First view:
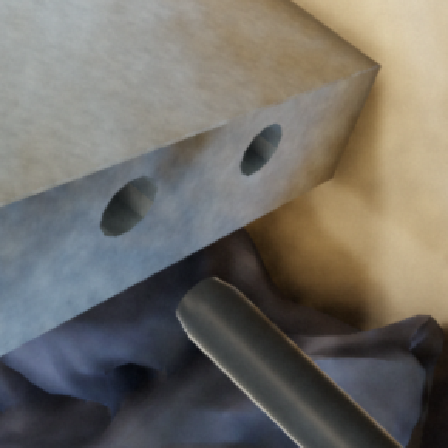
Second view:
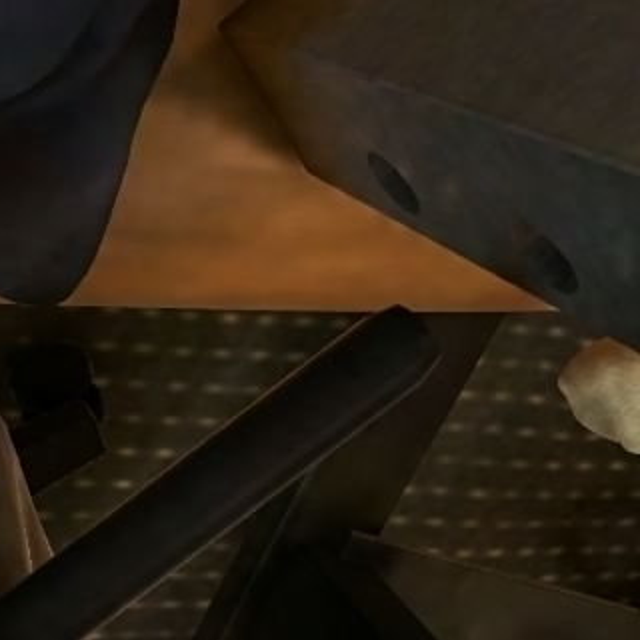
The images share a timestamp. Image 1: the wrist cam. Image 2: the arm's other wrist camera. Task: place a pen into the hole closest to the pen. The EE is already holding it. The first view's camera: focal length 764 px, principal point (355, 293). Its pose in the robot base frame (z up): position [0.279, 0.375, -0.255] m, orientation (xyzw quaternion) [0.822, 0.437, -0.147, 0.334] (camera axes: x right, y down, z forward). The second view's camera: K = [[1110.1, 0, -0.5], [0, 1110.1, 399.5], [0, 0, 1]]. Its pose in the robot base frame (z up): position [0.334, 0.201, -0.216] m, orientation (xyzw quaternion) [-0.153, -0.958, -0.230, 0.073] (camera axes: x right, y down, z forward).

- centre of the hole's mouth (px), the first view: (129, 207)
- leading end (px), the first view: (196, 297)
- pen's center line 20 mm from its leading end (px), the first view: (281, 379)
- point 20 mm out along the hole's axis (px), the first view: (215, 278)
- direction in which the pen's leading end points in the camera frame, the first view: [-0.72, -0.66, 0.22]
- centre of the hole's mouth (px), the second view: (542, 257)
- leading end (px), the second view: (416, 331)
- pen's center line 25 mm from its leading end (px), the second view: (259, 451)
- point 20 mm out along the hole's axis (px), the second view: (415, 354)
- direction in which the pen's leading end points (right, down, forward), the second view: [0.79, -0.61, -0.04]
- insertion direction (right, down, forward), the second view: [0.78, -0.62, -0.11]
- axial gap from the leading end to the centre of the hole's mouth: 19 mm
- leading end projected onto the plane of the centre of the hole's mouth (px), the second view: (539, 237)
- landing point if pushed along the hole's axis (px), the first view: (116, 229)
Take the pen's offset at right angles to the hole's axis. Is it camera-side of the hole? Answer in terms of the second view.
Yes.
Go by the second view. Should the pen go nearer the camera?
No
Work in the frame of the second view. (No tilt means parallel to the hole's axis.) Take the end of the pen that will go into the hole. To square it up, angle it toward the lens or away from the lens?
Toward the lens
